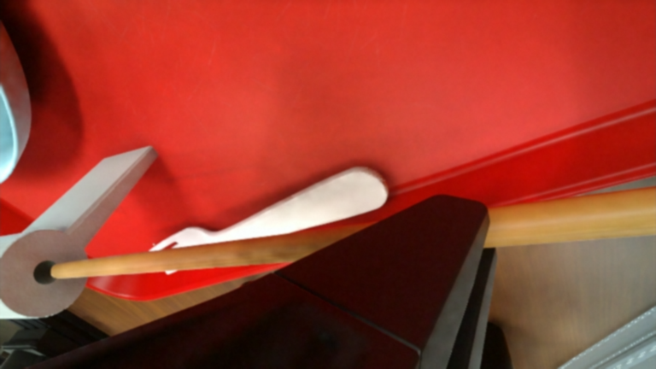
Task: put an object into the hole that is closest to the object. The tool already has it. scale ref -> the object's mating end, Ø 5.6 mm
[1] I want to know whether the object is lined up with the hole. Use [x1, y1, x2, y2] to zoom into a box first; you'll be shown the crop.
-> [20, 220, 120, 320]
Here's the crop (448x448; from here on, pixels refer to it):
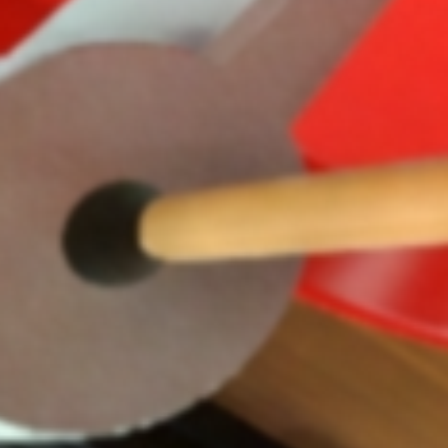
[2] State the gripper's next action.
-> Shift the object 2.0 mm to the near side. Then push it straight in.
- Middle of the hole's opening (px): [121, 233]
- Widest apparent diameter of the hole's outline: 122 px
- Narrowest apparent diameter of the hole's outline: 104 px
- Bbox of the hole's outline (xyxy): [61, 179, 178, 288]
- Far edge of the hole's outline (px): [178, 228]
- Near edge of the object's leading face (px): [131, 230]
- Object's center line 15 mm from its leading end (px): [294, 214]
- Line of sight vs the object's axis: 29 deg
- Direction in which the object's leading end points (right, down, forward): [-0.90, 0.16, 0.41]
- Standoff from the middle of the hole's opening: 2.4 mm
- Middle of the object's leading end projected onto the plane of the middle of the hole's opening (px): [150, 228]
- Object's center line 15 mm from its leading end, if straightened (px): [292, 215]
